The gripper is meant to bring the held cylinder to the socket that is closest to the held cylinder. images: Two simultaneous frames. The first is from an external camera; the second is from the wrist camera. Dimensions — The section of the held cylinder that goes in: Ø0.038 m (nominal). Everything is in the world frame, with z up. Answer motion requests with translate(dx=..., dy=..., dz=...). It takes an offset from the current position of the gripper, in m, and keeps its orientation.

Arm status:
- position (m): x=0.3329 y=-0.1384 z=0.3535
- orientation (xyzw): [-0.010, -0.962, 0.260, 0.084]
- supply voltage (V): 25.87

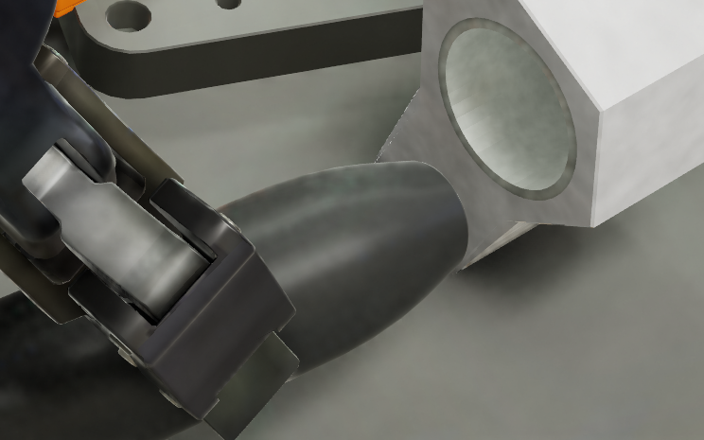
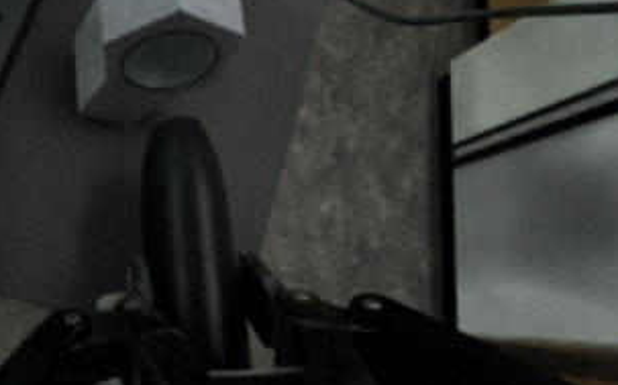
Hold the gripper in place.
translate(dx=0.0000, dy=0.0000, dz=0.0000)
